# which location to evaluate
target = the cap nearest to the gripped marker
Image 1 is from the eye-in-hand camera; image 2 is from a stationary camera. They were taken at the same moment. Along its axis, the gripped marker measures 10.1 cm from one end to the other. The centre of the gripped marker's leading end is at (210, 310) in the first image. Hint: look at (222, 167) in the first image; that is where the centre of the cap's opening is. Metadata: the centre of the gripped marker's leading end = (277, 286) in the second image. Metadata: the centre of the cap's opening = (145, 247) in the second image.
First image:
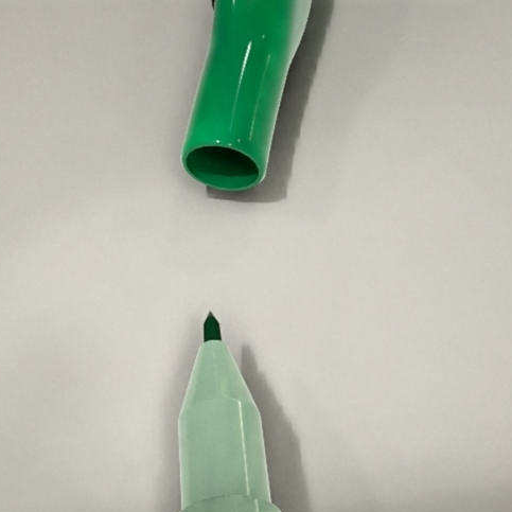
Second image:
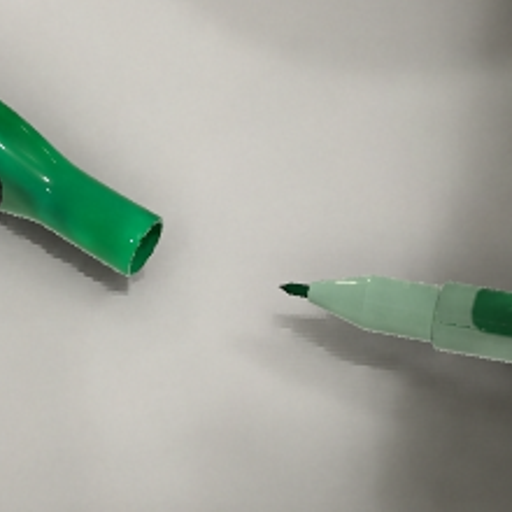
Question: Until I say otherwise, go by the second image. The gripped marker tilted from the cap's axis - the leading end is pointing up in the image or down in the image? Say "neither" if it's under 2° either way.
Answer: down
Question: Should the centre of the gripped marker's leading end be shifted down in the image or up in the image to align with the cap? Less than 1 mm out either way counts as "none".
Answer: down
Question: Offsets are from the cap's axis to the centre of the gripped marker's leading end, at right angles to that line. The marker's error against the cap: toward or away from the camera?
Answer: Toward
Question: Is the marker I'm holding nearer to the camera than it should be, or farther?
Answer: It's nearer than it should be.
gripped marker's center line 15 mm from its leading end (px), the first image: (220, 429)
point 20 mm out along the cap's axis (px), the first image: (189, 315)
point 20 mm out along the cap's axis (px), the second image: (258, 312)
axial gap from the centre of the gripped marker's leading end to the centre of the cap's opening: 20.9 mm
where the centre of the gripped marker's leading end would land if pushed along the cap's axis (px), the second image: (159, 218)
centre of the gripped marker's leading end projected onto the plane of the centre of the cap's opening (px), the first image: (243, 149)
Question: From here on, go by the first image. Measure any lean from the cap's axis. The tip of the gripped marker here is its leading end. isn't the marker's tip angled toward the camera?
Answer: no
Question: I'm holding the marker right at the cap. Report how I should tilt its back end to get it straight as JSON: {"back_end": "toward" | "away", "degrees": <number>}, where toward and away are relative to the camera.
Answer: {"back_end": "away", "degrees": 14.8}
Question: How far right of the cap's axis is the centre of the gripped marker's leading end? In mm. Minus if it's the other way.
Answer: 2.1
